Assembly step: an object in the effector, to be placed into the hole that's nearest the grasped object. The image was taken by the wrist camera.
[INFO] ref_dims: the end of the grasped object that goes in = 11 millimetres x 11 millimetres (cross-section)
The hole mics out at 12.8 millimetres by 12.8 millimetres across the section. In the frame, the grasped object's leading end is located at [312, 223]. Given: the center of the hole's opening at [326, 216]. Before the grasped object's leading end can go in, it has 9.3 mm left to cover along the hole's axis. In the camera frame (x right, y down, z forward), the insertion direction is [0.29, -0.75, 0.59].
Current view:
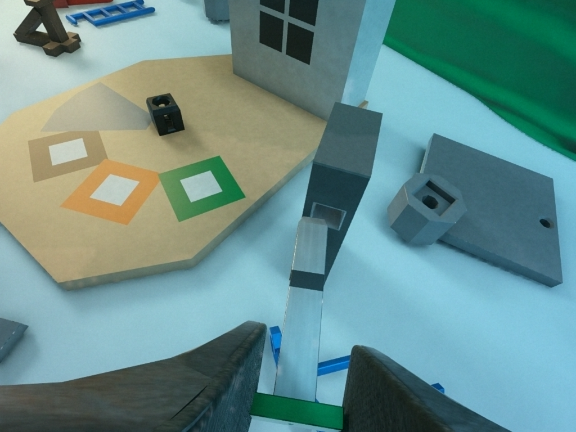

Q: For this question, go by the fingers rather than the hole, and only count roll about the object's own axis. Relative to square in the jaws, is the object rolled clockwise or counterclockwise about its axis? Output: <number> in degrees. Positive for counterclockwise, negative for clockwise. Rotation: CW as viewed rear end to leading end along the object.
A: 0
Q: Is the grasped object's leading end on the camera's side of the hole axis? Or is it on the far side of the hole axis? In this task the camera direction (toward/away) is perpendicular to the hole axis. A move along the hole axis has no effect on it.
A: camera's side
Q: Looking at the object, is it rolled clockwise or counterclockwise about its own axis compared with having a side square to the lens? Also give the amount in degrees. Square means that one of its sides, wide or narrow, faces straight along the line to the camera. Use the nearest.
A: 3° clockwise
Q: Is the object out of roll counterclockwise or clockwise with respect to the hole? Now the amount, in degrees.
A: 2° counterclockwise
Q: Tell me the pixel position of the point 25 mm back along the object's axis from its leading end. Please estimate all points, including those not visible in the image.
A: [305, 282]
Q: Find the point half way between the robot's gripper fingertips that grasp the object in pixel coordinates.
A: [295, 380]
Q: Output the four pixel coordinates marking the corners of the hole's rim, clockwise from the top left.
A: [314, 202], [345, 211], [338, 229], [310, 221]
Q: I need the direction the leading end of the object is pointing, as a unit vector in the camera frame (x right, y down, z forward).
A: [0.14, -0.78, 0.61]
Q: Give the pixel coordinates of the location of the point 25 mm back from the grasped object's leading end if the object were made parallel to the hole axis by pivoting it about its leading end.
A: [294, 279]
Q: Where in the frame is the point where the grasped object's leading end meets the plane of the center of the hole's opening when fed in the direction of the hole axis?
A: [317, 206]
